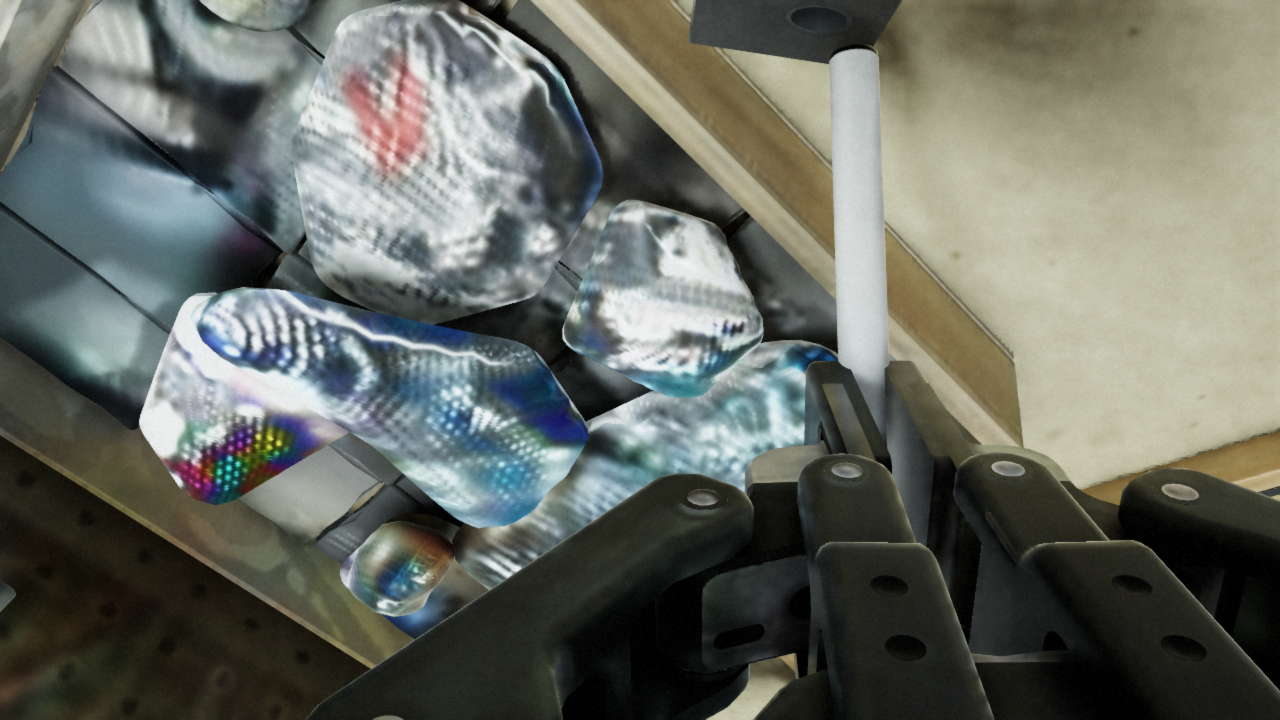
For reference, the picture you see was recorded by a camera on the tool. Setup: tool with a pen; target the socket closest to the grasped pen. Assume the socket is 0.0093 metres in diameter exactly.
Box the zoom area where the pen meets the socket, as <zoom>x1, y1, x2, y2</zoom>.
<zoom>660, 0, 980, 320</zoom>
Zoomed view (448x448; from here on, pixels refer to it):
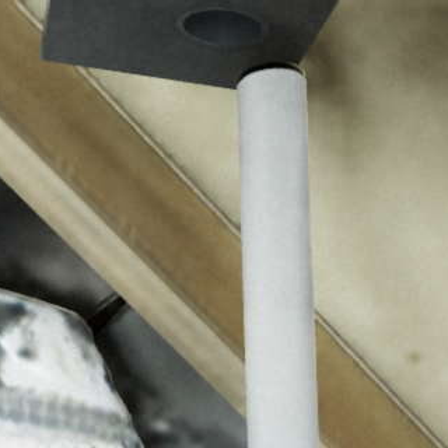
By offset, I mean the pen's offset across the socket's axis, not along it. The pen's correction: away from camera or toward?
Toward the camera.
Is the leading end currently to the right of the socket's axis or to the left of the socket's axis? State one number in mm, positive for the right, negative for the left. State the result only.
6.4
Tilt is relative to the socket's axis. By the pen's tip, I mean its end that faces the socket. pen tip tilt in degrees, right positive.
-10
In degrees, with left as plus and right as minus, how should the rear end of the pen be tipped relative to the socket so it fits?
+10°
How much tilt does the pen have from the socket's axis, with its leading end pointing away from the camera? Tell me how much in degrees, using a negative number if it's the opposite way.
1
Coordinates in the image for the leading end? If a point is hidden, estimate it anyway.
[271, 73]
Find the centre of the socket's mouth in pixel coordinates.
[222, 27]
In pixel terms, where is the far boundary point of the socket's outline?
[221, 43]
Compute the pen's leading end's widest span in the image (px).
69 px
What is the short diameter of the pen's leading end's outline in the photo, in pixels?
27 px
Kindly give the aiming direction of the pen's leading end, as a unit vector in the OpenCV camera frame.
[-0.01, -0.99, 0.10]
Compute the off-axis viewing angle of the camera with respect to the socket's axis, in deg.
67 degrees
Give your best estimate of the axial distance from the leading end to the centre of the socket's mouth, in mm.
3.3 mm
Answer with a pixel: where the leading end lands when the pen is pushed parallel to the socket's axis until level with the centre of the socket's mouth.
[274, 46]
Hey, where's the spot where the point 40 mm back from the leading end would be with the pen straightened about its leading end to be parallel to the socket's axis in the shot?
[223, 399]
